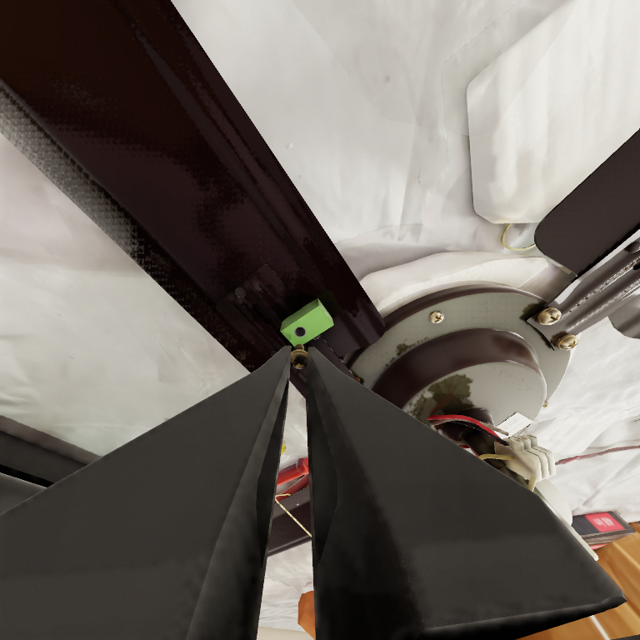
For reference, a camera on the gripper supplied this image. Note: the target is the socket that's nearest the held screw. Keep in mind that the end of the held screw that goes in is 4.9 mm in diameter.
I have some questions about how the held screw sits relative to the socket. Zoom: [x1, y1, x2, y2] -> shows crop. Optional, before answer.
[240, 300, 340, 400]
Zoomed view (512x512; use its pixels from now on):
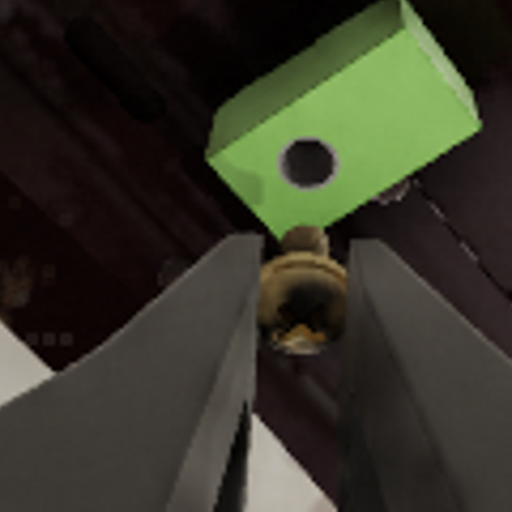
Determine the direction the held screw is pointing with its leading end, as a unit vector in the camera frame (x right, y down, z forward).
[-0.07, -0.45, 0.89]
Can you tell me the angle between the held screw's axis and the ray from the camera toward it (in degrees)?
35°
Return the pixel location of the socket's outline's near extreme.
(309, 140)
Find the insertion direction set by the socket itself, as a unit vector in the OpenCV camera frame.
[-0.07, -0.43, 0.90]
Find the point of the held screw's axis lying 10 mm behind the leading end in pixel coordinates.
(302, 303)
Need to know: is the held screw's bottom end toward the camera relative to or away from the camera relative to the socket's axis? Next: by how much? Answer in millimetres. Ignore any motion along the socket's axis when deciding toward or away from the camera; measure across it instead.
away, 5.3 mm
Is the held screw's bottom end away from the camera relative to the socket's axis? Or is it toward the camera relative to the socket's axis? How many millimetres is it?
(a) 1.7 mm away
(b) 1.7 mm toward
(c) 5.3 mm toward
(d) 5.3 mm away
d
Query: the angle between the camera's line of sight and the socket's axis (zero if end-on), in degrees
29°
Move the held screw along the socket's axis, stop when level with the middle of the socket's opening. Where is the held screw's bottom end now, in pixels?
(306, 206)
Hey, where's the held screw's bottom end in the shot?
(304, 241)
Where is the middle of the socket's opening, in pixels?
(308, 164)
